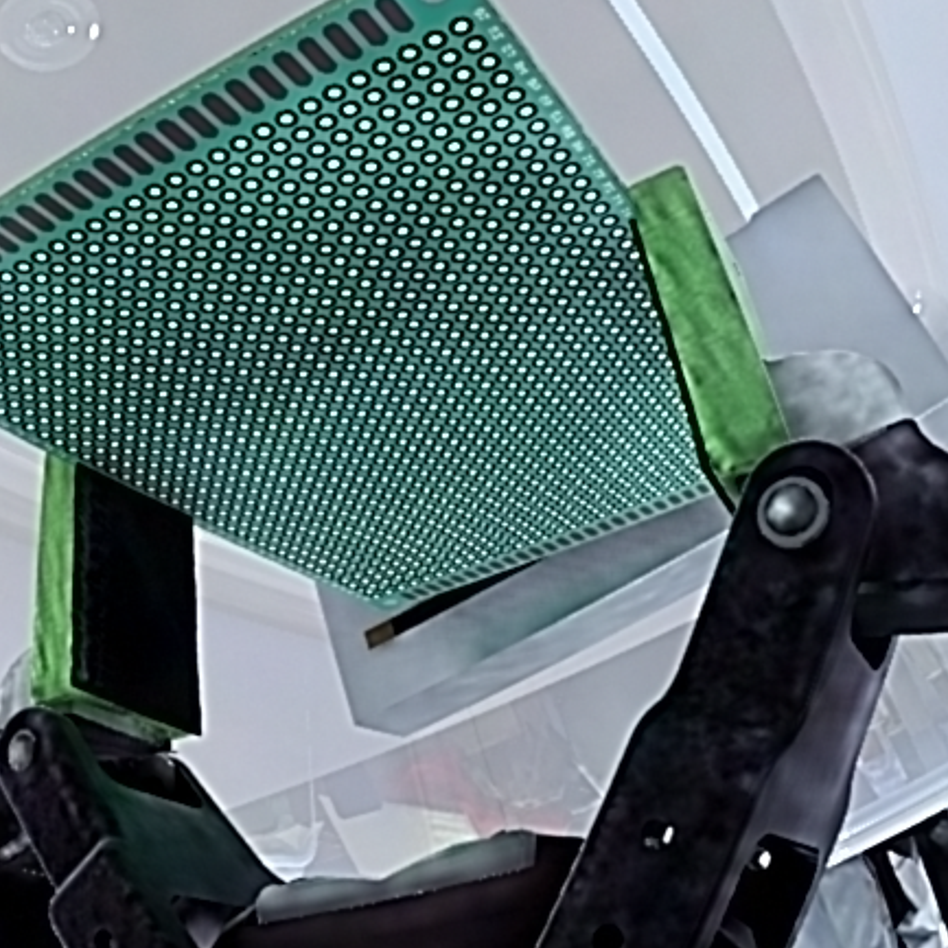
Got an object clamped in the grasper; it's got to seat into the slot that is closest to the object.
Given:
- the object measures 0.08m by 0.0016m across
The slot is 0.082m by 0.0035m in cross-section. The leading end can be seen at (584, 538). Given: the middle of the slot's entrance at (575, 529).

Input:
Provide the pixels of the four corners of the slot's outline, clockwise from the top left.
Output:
(390, 619), (769, 407), (777, 423), (395, 635)
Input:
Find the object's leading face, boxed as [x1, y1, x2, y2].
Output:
[384, 448, 805, 611]
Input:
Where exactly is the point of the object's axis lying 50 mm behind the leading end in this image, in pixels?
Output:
(440, 436)
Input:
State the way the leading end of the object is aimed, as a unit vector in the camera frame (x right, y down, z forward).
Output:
[0.46, 0.47, 0.75]
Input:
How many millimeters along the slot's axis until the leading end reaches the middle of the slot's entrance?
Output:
10 mm
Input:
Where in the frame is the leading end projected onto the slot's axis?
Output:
(552, 514)
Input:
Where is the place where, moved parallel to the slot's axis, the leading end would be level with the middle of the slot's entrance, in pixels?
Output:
(606, 552)
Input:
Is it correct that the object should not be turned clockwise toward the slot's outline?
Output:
Yes
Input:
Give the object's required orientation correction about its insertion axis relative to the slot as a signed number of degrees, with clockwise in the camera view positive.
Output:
-9°
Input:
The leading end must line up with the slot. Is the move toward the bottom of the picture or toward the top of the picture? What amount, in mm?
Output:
Up, 5 mm
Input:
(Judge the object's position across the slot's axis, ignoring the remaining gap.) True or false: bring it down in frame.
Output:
False
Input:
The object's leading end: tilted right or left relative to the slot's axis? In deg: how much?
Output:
Left, 1°
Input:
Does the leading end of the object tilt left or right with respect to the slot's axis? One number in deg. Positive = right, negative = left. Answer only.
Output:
-1
